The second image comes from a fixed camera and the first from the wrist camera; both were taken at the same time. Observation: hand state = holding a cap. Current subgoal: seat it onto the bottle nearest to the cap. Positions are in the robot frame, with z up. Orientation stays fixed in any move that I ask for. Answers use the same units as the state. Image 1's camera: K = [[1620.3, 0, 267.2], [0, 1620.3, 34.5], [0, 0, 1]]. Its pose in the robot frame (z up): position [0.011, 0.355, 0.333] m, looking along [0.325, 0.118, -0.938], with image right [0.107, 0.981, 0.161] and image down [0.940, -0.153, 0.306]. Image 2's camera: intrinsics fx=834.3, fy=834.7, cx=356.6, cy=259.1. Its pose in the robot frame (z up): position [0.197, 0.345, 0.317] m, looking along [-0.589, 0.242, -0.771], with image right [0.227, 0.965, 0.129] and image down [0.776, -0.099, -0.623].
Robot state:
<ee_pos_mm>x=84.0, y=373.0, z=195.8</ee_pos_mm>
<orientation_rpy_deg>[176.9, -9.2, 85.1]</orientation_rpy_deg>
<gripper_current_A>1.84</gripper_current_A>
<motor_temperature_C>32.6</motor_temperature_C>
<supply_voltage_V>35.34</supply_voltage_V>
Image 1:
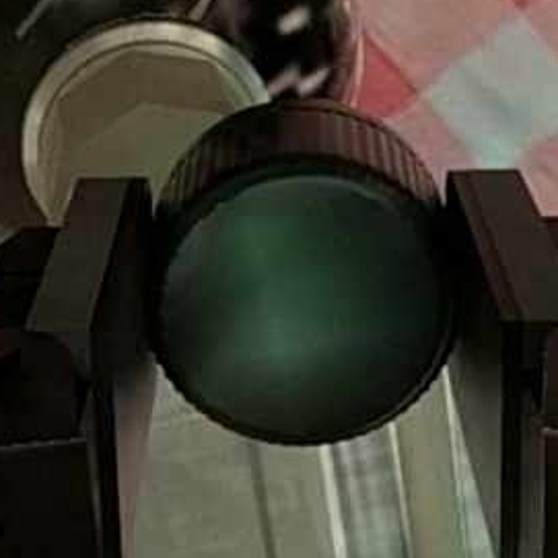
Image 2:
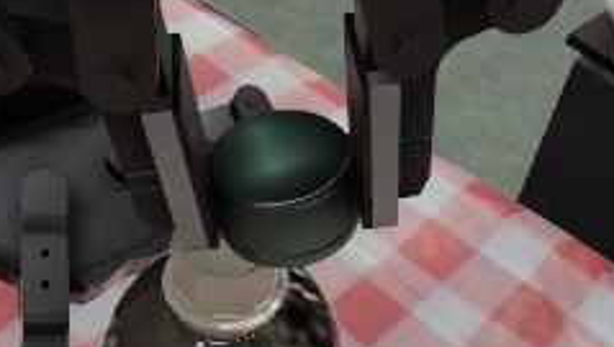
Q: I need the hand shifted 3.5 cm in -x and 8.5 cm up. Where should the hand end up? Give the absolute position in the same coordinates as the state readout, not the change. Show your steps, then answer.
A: Now at x=84.0, y=373.0, z=195.8
Move by x=-35.0, y=0.0, z=85.0
x: 84.0 - 35.0 = 49.0
y: 373.0 + 0.0 = 373.0
z: 195.8 + 85.0 = 280.8
Final answer: x=49.0, y=373.0, z=280.8
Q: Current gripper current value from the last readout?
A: 1.84 A
